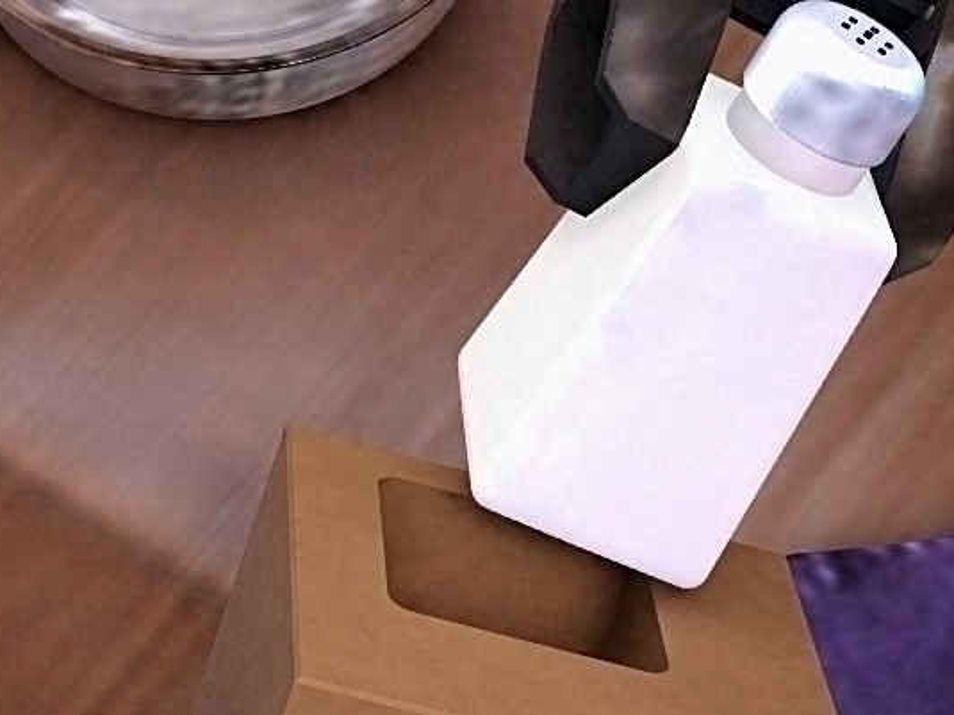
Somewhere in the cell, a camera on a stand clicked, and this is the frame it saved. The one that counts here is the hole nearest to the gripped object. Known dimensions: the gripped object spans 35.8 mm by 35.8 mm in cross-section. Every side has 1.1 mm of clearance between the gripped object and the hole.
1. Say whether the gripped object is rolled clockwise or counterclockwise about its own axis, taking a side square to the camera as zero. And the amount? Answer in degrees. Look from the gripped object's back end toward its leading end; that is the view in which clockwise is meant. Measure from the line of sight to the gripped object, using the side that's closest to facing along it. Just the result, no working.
counterclockwise, 23°
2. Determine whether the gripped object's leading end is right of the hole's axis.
yes
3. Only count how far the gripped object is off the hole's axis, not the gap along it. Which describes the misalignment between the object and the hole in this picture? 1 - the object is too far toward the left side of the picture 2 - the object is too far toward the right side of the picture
2
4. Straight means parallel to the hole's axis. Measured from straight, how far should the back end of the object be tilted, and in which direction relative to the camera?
6°, away from the camera
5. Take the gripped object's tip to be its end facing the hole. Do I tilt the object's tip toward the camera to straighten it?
Yes.
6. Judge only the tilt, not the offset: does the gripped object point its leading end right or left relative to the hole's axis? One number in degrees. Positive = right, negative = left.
-12
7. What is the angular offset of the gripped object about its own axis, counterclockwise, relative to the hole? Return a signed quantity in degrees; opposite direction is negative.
4
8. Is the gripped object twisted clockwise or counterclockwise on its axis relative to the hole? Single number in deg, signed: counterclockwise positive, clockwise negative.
4
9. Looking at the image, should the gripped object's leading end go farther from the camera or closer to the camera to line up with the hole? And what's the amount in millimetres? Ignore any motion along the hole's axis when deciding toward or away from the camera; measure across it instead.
closer, 20.7 mm
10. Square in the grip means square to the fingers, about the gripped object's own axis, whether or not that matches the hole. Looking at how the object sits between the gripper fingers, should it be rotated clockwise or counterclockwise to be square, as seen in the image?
Clockwise
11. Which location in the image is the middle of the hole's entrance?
(519, 572)
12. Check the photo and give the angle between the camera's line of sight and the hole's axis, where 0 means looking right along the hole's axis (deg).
65°
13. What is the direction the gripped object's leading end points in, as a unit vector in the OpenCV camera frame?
[-0.45, 0.73, 0.52]
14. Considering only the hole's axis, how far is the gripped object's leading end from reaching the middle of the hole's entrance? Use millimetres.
6.2 mm
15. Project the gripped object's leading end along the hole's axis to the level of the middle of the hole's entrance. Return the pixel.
(556, 517)
